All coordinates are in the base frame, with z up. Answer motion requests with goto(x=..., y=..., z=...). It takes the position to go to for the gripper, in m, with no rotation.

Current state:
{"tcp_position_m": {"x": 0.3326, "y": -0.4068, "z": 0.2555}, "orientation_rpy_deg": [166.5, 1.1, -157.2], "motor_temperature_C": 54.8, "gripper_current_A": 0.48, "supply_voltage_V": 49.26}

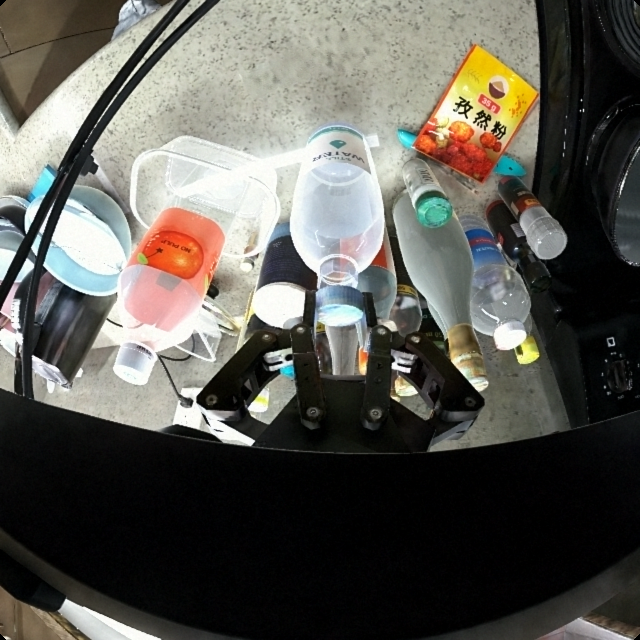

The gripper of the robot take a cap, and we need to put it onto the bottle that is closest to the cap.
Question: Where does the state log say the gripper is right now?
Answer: {"x": 0.3326, "y": -0.4068, "z": 0.2555}
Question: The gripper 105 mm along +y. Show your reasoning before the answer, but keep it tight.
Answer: Now at {"x": 0.3326, "y": -0.4068, "z": 0.2555}
Move by {"x": 0.0000, "y": 0.1050, "z": 0.0000}
x: 0.3326 + 0.0000 = 0.3326
y: -0.4068 + 0.1050 = -0.3018
z: 0.2555 + 0.0000 = 0.2555
=> goto(x=0.3326, y=-0.3018, z=0.2555)
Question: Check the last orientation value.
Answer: [166.5, 1.1, -157.2]
